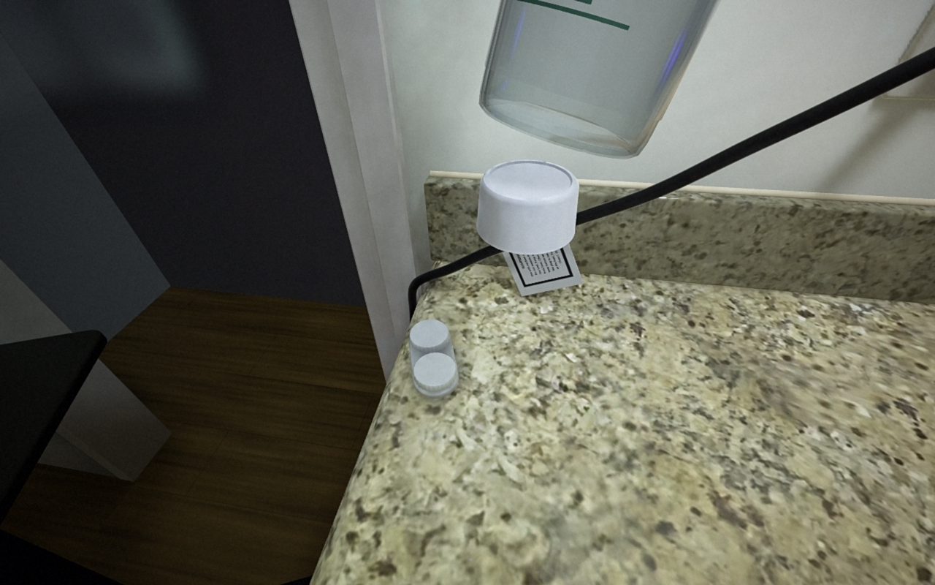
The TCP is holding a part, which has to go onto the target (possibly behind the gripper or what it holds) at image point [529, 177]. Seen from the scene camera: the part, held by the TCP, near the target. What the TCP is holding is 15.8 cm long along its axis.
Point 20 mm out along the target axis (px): (535, 117)

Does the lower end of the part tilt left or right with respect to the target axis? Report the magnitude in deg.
Left, 13.6°
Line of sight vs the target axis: 65.0°
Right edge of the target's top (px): (578, 181)
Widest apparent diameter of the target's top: 97 px
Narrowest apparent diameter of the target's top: 42 px

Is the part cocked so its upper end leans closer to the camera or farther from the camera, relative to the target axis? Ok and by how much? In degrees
Farther, 10.2°

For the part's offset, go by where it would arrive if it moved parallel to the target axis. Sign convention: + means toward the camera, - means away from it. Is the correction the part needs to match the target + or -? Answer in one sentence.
The correction is +.
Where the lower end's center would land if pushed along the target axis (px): (551, 171)
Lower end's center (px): (557, 130)
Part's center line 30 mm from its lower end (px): (595, 23)
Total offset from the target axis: 10 mm
